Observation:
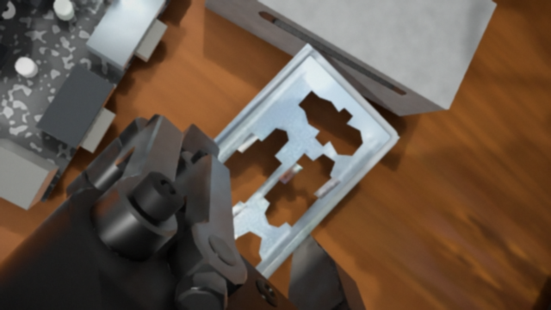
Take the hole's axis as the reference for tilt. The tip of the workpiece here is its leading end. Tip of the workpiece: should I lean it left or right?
Left.
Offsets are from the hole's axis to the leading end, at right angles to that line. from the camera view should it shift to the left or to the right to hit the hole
to the left
